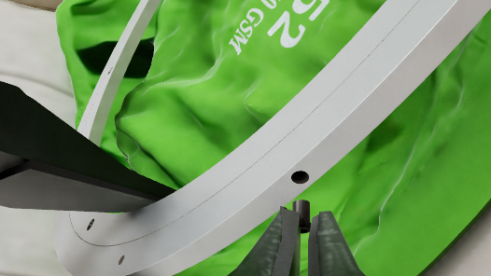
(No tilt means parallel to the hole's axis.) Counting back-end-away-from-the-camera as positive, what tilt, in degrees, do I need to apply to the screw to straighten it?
-22.3 degrees
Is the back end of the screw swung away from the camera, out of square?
Yes
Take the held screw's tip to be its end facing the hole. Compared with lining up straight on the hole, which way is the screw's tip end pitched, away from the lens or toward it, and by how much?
Toward the lens, 22.3°
